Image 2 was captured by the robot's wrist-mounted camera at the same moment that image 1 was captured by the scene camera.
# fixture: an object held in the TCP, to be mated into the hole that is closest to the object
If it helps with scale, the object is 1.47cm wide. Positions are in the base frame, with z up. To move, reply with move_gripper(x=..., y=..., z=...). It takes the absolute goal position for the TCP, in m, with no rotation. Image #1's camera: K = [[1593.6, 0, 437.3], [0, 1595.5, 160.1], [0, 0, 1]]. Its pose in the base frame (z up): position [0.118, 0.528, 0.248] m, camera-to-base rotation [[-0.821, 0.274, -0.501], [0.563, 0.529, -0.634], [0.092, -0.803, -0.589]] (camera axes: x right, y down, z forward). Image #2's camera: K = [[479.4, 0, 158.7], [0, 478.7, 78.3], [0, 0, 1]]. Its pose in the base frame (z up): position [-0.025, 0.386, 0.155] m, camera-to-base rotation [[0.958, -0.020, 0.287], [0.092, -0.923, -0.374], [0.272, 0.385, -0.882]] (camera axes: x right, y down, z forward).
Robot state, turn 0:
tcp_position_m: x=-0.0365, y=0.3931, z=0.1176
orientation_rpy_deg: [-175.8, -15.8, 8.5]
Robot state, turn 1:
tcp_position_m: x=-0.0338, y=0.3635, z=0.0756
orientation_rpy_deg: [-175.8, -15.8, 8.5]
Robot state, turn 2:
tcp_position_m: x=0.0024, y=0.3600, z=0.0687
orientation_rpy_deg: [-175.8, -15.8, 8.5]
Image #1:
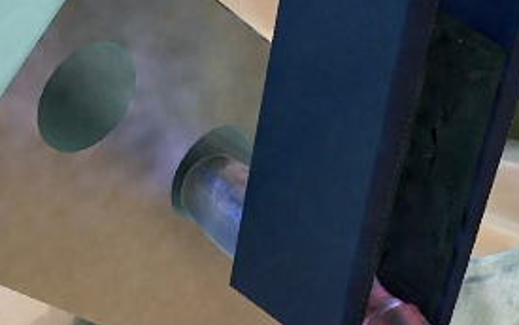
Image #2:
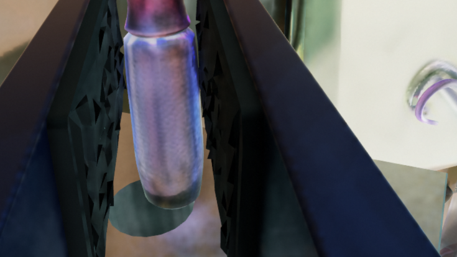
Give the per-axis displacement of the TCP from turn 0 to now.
x=0.0389, y=-0.0331, z=-0.0489
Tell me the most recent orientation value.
[-175.8, -15.8, 8.5]
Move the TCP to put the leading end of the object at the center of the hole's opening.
move_gripper(x=-0.0017, y=0.3558, z=0.0657)
